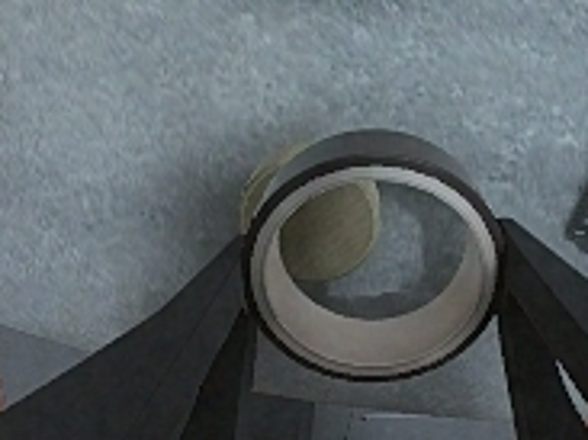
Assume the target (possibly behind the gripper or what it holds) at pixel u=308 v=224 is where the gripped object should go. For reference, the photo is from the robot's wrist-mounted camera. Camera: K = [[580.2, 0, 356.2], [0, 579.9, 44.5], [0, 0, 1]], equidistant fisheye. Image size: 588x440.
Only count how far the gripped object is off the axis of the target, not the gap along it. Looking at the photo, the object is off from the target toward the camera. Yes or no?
Yes
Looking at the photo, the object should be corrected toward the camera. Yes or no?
No
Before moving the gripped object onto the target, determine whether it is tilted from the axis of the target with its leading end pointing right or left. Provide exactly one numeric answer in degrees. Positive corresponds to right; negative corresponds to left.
0
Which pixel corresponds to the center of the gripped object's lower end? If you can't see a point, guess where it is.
[372, 241]
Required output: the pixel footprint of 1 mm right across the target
4.5
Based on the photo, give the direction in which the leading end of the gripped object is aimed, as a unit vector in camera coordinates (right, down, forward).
[0.01, -0.11, 0.99]
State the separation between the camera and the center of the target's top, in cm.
13.1 cm
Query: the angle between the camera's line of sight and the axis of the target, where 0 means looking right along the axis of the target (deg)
26
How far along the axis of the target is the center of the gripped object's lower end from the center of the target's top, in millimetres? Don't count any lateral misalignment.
10 mm
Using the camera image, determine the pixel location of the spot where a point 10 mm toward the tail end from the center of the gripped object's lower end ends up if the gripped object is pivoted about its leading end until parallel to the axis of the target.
[373, 264]
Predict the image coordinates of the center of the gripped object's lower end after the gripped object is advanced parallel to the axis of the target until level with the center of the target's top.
[371, 222]
